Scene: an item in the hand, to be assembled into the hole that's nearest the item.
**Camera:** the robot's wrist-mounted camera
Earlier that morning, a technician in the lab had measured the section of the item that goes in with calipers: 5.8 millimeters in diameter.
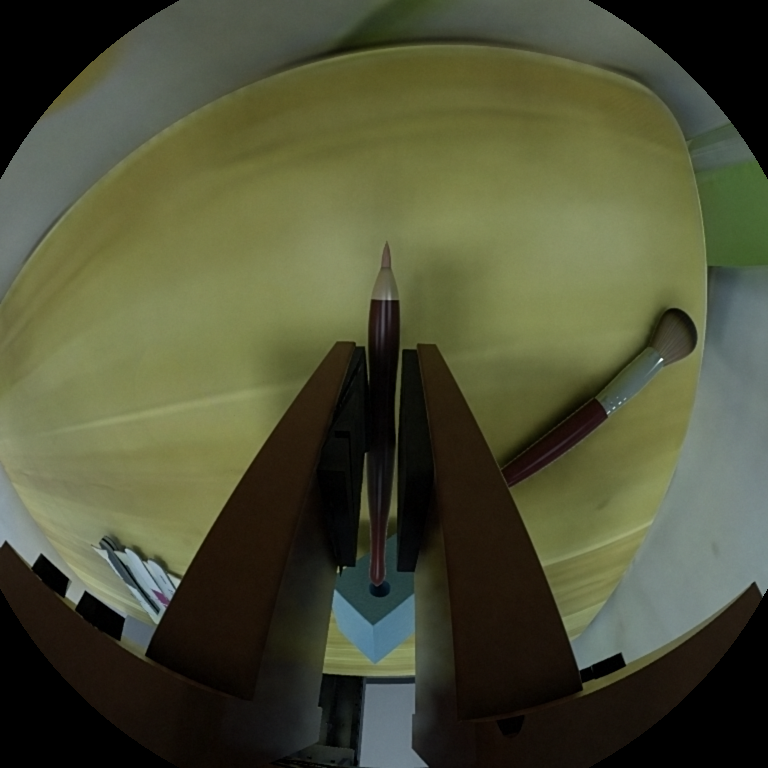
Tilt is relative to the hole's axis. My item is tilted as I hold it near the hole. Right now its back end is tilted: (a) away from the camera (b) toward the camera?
a
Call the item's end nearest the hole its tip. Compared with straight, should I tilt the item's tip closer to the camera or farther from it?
Farther from the camera.
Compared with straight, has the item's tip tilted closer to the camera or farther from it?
Closer to the camera.
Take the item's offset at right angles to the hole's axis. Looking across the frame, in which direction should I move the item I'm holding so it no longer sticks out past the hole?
To the right.
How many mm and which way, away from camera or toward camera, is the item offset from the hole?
9.0 mm toward the camera.
